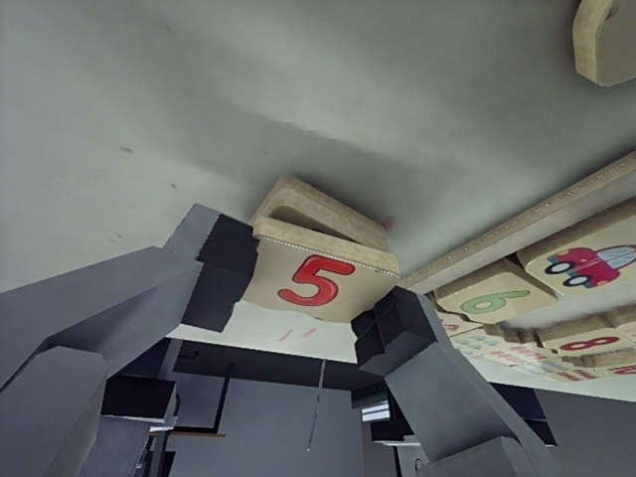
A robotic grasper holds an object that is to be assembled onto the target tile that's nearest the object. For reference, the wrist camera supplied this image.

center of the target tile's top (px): (311, 261)
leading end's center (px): (313, 271)
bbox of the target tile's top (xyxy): [238, 206, 388, 295]
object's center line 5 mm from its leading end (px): (312, 287)
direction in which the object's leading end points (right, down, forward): [0.05, -0.70, 0.71]
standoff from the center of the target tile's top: 3.0 mm
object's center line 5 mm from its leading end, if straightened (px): (312, 288)
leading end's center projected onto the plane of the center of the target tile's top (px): (313, 261)

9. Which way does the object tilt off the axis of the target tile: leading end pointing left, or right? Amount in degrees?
right, 1°

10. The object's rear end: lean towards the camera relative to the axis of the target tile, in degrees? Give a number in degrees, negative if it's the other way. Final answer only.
5

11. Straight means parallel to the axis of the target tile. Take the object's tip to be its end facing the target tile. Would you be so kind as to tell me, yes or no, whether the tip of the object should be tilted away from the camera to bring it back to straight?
No

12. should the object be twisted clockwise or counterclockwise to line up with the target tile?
clockwise

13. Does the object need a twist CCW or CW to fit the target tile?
It needs a 16° twist CW.

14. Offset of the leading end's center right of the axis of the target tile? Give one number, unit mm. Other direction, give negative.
0.5

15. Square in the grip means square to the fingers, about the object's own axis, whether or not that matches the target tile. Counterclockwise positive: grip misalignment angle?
+9°

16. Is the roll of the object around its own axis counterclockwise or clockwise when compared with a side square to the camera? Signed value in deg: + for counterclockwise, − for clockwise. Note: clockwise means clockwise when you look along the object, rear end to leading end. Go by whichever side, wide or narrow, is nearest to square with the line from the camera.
-17
